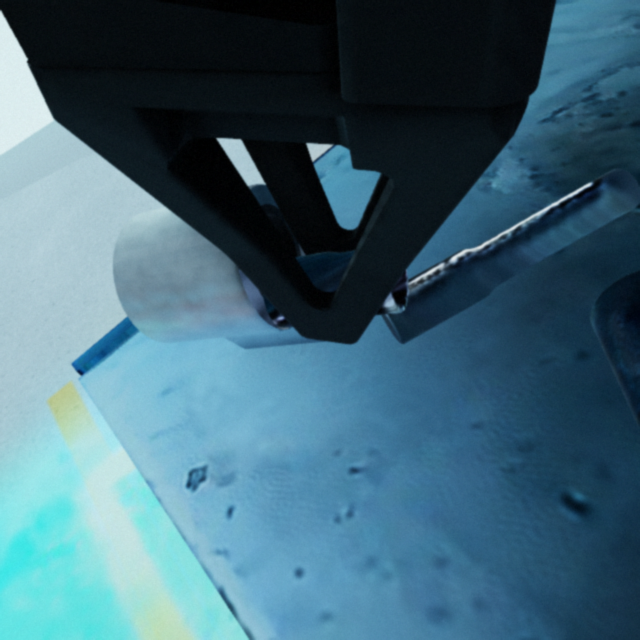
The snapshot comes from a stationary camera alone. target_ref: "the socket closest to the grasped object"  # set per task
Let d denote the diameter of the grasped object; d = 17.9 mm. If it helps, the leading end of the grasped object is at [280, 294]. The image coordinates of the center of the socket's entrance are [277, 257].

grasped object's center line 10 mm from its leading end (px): [314, 289]
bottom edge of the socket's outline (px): [284, 300]
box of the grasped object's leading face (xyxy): [262, 260, 297, 327]
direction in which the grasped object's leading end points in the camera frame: [-0.89, 0.09, 0.45]
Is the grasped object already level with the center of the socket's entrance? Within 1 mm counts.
yes
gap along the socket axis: 0.4 mm
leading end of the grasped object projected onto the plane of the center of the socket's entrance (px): [279, 294]
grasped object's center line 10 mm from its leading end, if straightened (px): [314, 289]
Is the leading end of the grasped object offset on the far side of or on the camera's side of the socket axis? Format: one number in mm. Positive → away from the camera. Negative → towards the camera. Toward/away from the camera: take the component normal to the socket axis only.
-2.0
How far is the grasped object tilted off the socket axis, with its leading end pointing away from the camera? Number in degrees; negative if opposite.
1.0
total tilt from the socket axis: 1.1°
